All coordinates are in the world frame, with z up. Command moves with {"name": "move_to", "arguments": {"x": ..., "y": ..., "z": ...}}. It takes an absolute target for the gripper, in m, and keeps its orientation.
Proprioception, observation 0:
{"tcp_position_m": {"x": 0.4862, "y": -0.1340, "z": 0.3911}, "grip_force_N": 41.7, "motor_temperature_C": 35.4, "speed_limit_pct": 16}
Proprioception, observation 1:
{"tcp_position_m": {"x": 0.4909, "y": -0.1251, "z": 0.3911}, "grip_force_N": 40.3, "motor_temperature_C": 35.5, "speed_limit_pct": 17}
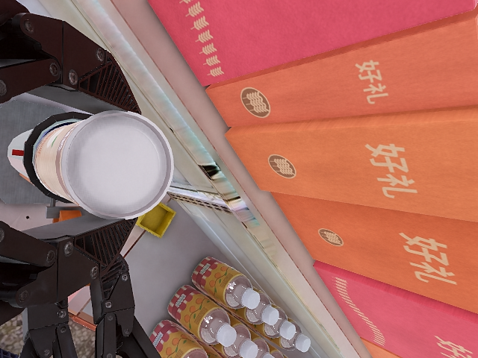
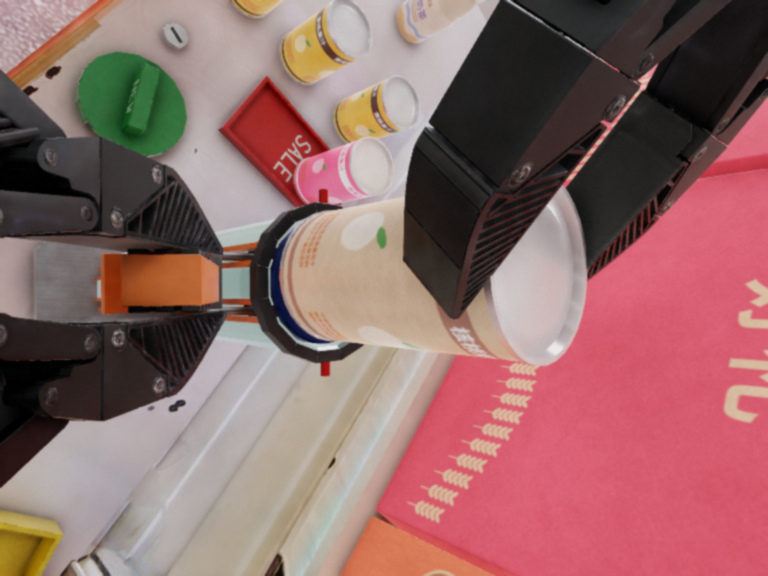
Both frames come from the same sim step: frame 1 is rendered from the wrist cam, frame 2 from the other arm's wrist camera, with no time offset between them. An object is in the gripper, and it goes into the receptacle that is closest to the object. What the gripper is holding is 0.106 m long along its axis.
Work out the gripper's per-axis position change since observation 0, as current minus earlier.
{"x": 0.0047, "y": 0.0089, "z": 0.0000}
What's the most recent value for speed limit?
17%
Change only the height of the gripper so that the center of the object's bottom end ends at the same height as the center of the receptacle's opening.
{"name": "move_to", "arguments": {"x": 0.4909, "y": -0.1251, "z": 0.3814}}
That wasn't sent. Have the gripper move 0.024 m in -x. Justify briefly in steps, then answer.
Now at {"x": 0.4909, "y": -0.1251, "z": 0.3911}
Move by {"x": -0.0240, "y": 0.0000, "z": 0.0000}
x: 0.4909 - 0.0240 = 0.4669
y: -0.1251 + 0.0000 = -0.1251
z: 0.3911 + 0.0000 = 0.3911
=> {"name": "move_to", "arguments": {"x": 0.4669, "y": -0.1251, "z": 0.3911}}
